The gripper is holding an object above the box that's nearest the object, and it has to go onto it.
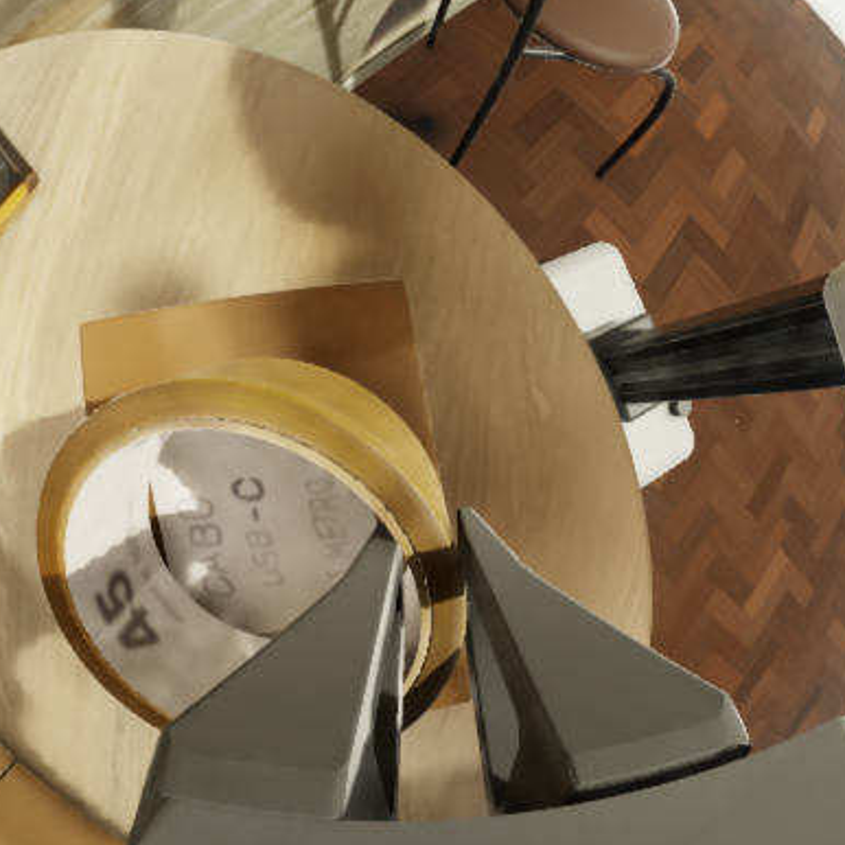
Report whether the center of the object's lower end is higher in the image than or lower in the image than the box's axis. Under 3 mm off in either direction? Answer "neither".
higher

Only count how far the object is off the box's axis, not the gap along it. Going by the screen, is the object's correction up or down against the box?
The correction is down on the screen.

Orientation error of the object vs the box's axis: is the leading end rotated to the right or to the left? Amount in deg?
7° right

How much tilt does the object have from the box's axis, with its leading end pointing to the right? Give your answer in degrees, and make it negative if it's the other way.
+7

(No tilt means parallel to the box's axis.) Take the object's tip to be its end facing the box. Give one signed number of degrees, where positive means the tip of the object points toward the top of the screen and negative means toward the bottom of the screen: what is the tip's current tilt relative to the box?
11

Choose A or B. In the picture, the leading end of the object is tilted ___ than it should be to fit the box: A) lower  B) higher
B

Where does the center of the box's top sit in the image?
[267, 537]

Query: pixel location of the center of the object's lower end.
[273, 528]

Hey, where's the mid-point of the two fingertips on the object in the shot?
[429, 530]

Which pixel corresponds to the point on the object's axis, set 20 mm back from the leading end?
[255, 561]

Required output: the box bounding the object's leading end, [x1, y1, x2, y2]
[122, 357, 446, 663]

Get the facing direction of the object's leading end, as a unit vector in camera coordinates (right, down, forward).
[-0.04, -0.06, 1.00]

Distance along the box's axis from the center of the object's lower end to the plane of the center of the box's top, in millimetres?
Can't tell exactly at this size: probably 10 to 27 mm. A closer look would settle it.

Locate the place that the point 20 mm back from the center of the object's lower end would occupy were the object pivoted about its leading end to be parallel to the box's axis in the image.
[264, 546]

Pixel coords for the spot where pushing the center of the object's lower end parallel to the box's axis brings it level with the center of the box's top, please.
[279, 517]
